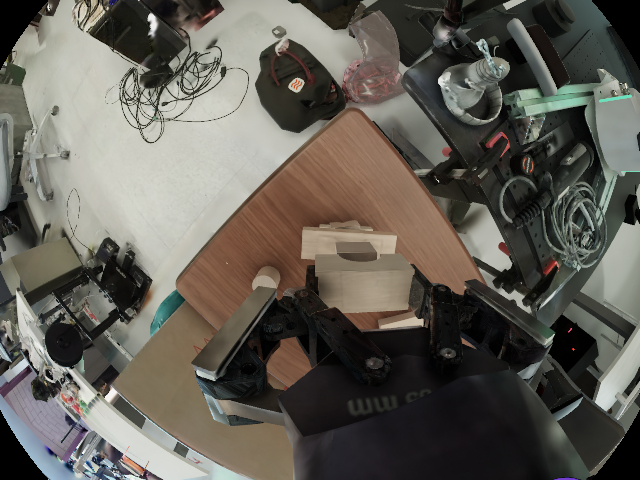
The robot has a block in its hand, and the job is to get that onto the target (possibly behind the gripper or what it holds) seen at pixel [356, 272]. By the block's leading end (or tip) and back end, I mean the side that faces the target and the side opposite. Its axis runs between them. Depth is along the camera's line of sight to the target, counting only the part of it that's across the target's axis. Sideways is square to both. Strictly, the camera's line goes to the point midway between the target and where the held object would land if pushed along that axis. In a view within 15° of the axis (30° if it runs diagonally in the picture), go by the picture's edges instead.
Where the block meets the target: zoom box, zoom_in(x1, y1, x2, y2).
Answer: zoom_in(280, 180, 420, 320)
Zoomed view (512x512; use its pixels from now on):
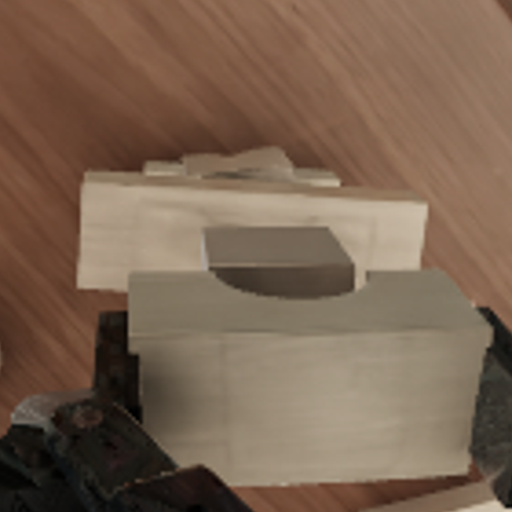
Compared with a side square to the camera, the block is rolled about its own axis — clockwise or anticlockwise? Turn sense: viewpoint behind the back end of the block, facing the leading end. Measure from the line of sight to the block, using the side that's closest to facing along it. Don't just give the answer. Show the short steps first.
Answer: Across its leading end, its midline runs from [128, 341] to [434, 335]
Square to the camera, that would run from [140, 395] to [429, 281]
So it's rolled about 23° clockwise
Answer: Clockwise
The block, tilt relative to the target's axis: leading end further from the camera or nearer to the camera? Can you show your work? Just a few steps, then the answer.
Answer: Leading end at [285, 339]
20 mm back along its center line: [303, 387]
If it were straight, that would be at [300, 382]
The difference has a component of 5.5 px further from the camera
At about 5.1 px/mm, that's 5.5 / 5.1 = 1.1 mm
Its back end leans asin(1.1 / 20) = 3° that way, so its leading end points nearer to the camera
Answer: Nearer
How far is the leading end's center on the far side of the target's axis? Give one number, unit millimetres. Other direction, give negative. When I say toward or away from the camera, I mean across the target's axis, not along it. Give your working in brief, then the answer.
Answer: Leading end at [285, 339], target at [280, 337]
Gap along the axis ≈ 2.5 mm
Pushed straight on, it lands at [283, 335]
Its miss has a component of 0.9 px nearer to the camera
Scale that way ≈ 4.65 px/mm
Offset = 0.9 / 4.65 = 0.2 mm
Answer: -0.2
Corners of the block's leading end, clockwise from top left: [127, 270], [442, 267], [425, 399], [128, 408]
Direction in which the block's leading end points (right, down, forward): [-0.02, -0.29, 0.96]
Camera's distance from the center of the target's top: 18.1 cm
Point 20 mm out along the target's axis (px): [295, 379]
